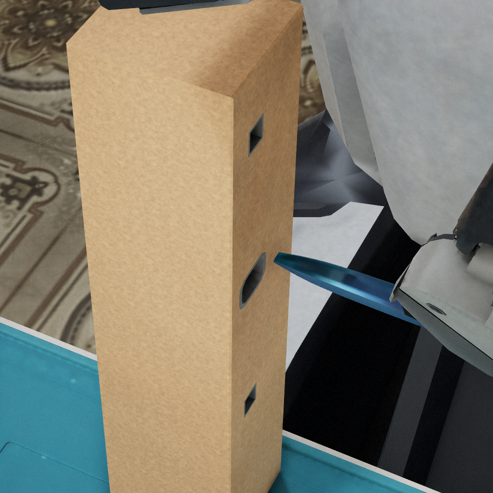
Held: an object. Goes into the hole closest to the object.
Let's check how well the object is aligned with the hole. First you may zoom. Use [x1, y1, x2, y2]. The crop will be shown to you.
[190, 160, 410, 380]
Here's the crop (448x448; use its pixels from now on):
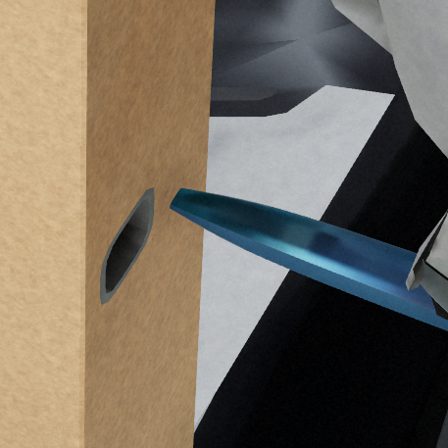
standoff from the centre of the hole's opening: 3.8 mm
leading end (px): [175, 198]
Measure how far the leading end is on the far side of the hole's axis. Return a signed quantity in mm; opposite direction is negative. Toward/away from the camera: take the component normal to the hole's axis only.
0.0
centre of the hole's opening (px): [127, 245]
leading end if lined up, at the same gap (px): [154, 255]
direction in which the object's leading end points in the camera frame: [-0.90, -0.33, 0.31]
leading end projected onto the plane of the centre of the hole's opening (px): [148, 188]
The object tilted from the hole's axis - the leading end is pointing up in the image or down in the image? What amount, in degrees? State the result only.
0°
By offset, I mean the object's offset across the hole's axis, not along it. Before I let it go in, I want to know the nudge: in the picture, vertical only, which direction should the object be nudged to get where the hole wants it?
Down
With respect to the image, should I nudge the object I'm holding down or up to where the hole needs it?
down
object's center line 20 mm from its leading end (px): [320, 250]
